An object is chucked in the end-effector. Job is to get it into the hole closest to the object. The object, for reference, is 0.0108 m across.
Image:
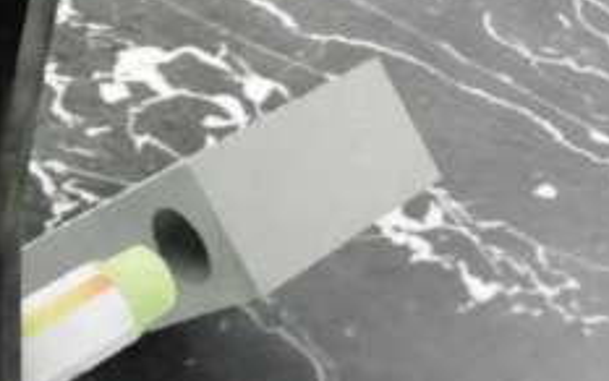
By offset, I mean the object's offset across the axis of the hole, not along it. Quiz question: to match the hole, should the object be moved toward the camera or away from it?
Away from it
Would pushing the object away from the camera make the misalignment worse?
No
